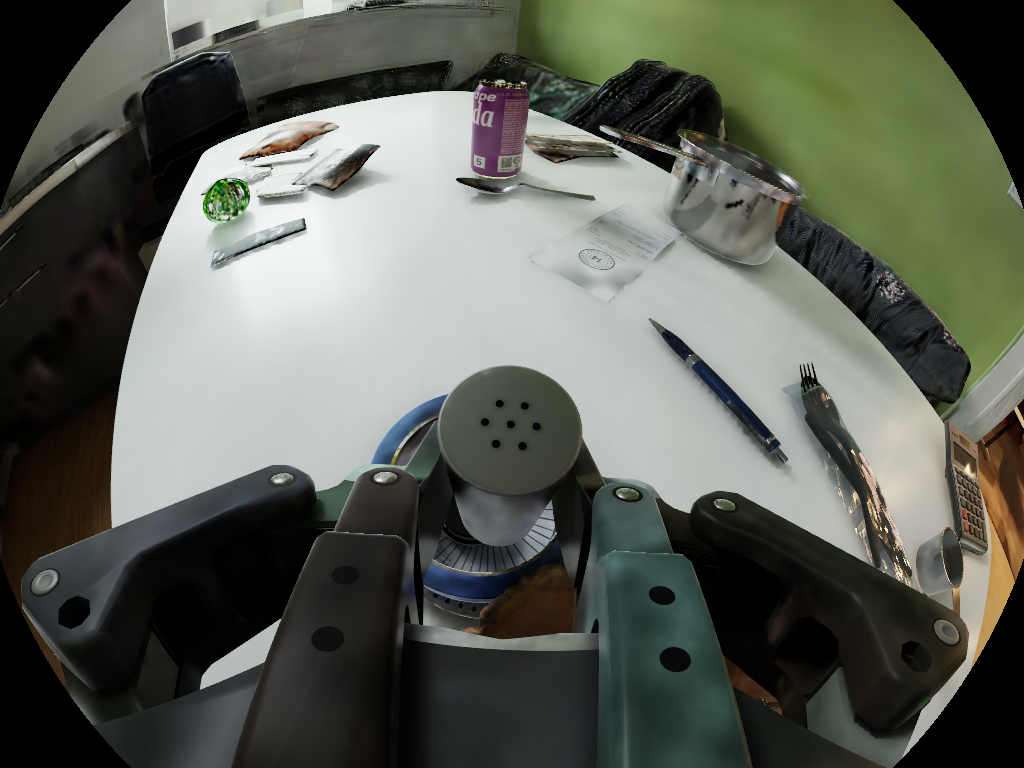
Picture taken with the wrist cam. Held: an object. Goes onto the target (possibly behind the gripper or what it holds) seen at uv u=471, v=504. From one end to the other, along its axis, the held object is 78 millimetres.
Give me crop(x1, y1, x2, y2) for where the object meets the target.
crop(360, 330, 680, 650)
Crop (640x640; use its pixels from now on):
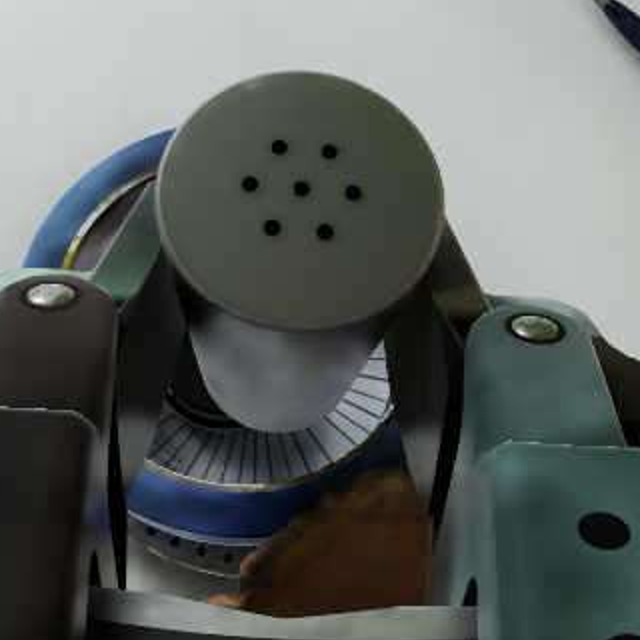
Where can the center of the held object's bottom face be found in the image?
[277, 356]
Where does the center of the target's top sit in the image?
[223, 349]
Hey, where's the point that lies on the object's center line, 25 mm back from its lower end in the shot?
[282, 324]
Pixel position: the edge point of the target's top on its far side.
[229, 288]
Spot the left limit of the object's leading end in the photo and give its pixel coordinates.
[200, 350]
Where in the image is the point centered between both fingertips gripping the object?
[291, 252]
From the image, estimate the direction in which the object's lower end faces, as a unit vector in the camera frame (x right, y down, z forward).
[-0.07, 0.53, 0.84]
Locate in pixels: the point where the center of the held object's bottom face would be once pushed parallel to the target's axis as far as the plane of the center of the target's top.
[274, 374]
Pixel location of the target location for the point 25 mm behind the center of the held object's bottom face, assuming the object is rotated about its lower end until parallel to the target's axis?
[285, 312]
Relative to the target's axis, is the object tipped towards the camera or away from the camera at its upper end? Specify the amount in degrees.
4.9 degrees towards
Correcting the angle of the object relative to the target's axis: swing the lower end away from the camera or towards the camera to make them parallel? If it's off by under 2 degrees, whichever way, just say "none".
towards
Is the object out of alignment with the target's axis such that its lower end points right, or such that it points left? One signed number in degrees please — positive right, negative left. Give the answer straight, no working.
1.1
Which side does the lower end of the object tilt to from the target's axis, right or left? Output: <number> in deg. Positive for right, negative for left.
1.1
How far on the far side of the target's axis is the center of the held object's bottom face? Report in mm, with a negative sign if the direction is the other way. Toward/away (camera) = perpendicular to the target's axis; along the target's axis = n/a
-4.7
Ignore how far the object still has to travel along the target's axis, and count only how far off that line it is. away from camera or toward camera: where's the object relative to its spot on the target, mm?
toward camera, 4.7 mm
